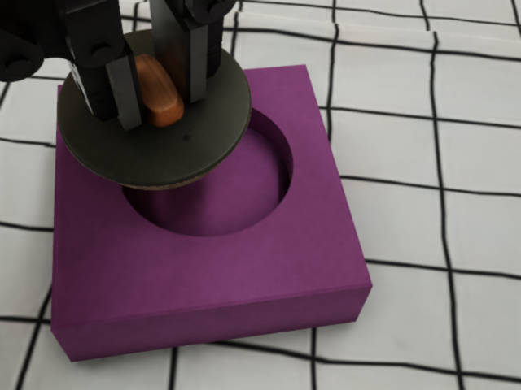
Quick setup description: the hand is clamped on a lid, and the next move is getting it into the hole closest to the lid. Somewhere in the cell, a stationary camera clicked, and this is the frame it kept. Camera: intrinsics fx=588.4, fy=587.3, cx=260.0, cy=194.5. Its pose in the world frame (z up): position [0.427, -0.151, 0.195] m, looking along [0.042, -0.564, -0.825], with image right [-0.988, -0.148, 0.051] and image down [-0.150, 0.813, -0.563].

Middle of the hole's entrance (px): (206, 161)
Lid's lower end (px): (159, 121)
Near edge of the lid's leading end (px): (164, 191)
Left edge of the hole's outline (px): (117, 168)
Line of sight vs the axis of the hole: 38 deg
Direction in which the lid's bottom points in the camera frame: [-0.03, 0.47, 0.88]
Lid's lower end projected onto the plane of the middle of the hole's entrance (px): (163, 151)
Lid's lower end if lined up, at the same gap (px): (205, 131)

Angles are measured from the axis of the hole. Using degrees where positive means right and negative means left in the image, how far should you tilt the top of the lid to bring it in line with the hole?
2°

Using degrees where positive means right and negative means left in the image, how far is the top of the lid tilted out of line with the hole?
-2°

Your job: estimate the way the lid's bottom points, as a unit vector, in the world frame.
[0.00, -0.11, -0.99]

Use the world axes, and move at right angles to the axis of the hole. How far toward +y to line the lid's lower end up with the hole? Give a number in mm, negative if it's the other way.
+1.3

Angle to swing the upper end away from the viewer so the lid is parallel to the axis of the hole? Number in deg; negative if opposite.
+6

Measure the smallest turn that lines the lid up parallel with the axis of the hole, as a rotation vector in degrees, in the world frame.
[6, 0, 0]

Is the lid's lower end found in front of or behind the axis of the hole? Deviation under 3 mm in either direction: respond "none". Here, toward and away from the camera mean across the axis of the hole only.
Behind

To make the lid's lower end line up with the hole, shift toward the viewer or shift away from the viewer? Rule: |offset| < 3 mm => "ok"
Toward
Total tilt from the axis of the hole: 6 deg
